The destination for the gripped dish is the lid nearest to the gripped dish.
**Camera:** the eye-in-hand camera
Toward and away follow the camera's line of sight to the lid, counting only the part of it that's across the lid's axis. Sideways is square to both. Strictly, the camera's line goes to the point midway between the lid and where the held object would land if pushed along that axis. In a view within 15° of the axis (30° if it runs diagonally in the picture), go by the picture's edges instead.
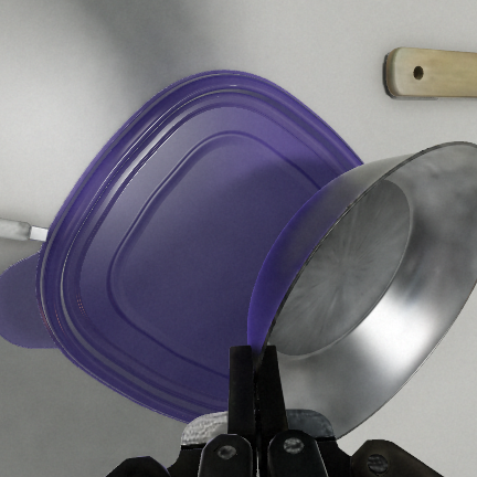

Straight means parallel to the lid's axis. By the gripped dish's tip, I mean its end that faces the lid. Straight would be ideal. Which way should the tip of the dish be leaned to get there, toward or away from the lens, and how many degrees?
Away from the lens, 25°

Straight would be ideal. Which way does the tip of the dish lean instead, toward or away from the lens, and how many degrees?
Toward the lens, 25°

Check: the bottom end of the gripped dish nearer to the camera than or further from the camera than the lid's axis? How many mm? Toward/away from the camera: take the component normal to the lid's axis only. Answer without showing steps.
further, 13 mm
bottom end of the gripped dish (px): (340, 269)
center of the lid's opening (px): (249, 264)
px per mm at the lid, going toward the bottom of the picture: 2.0
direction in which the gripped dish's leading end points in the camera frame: [-0.63, -0.45, 0.63]
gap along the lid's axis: 54 mm
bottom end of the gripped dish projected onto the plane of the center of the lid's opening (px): (285, 244)
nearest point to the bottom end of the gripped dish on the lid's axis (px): (297, 295)
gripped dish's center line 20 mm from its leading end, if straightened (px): (368, 282)
